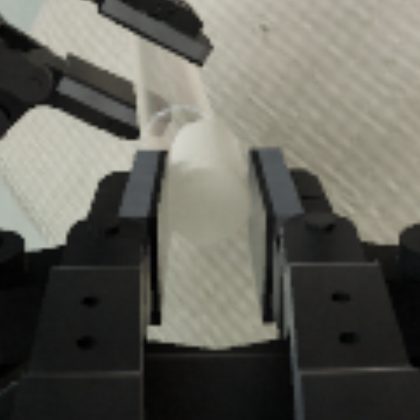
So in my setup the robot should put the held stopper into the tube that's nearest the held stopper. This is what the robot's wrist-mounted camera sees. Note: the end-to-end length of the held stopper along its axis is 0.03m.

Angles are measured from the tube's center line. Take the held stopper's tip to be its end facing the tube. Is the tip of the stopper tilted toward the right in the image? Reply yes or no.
yes
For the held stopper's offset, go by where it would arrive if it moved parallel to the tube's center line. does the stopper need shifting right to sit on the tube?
no
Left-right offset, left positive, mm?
-5.4 mm
